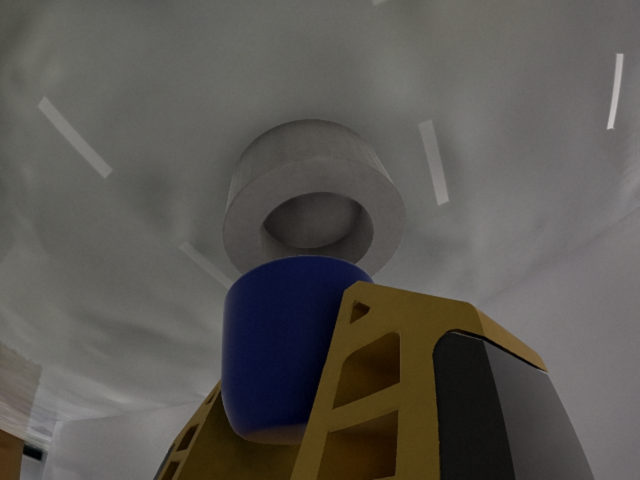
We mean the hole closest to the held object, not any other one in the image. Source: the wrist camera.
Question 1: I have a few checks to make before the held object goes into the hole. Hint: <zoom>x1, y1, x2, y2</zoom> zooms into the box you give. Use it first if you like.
<zoom>100, 140, 440, 480</zoom>
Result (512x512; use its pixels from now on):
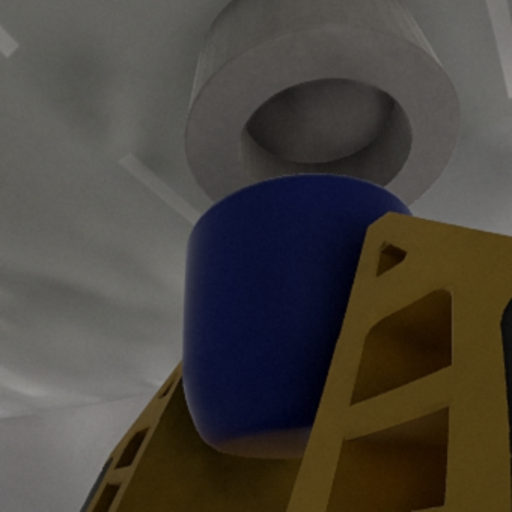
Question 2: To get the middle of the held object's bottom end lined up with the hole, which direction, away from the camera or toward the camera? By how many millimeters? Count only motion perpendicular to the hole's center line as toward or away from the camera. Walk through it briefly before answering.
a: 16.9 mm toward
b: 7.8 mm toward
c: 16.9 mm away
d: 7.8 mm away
Leading end at x=302, y=244, hole at x=326, y=151
Gap along the axis ≈ 33.0 mm
Pushed straight in, it lands at x=290, y=133
Its miss has a component of 23.6 px toward the camera
Scale that way ≈ 3.02 px/mm
Offset = 23.6 / 3.02 = 7.8 mm
=> d
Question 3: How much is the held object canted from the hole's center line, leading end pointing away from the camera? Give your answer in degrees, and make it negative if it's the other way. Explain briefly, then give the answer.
If it were straight, the held object would be seen about 54° from end-on
It's seen about 57° from end-on
Its back end leans 57 - 54 = 3° away from the camera, so its leading end points toward the camera
=> -3
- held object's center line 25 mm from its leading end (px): x=318, y=367
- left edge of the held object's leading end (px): x=193, y=258
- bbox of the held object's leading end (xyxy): [189, 167, 412, 295]
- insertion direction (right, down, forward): [-0.13, -0.67, 0.73]
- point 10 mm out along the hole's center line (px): x=331, y=180
